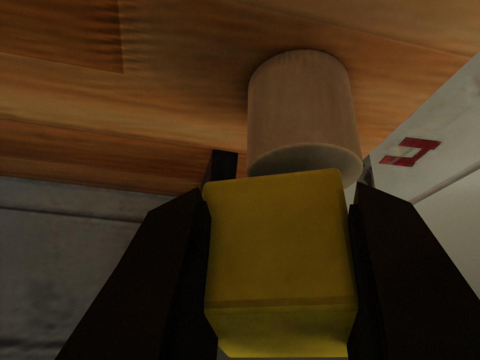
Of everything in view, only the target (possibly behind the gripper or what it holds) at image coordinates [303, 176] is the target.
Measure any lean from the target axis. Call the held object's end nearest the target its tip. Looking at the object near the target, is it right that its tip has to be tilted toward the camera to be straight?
Yes
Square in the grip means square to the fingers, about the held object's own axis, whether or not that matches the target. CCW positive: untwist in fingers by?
-5°
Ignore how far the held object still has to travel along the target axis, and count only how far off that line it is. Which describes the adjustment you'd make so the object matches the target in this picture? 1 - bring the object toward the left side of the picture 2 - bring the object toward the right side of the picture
2
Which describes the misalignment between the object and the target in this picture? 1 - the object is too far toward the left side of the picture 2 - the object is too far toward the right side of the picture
1
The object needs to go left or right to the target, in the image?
Right
